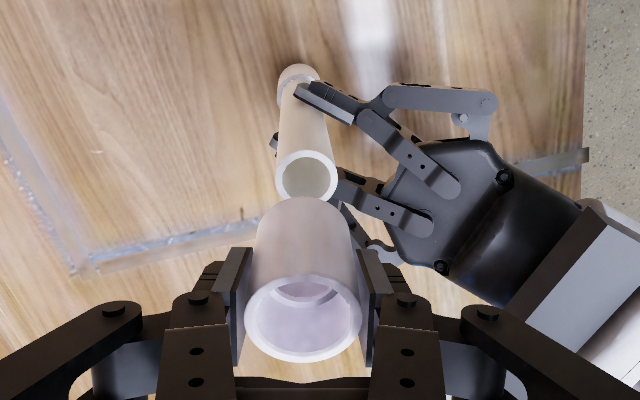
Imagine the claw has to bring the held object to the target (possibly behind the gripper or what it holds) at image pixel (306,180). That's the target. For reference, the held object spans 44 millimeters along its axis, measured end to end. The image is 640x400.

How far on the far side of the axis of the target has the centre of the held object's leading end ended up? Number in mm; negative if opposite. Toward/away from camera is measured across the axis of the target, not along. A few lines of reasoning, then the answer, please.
Leading end at [303, 236], target at [306, 180]
Gap along the axis ≈ 33.8 mm
Pushed straight on, it lands at [301, 196]
Its miss has a component of 16.1 px further from the camera
Scale that way ≈ 2.12 px/mm
Offset = 16.1 / 2.12 = 7.6 mm
Answer: 7.6

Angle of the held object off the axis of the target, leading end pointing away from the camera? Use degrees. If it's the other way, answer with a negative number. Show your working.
Leading end at [303, 236]
30 mm back along its center line: [303, 289]
If it were straight, that would be at [305, 286]
The difference has a component of 3.8 px further from the camera
At about 2.64 px/mm, that's 3.8 / 2.64 = 1.4 mm
Its tail end leans asin(1.4 / 30) = 3° that way, so its leading end points nearer to the camera
Answer: -3
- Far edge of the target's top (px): [307, 208]
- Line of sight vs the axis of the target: 24 deg
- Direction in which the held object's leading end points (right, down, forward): [-0.03, -0.48, 0.87]
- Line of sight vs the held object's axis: 33 deg
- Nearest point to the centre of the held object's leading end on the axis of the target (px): [308, 218]
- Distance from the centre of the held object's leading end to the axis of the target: 7.9 mm
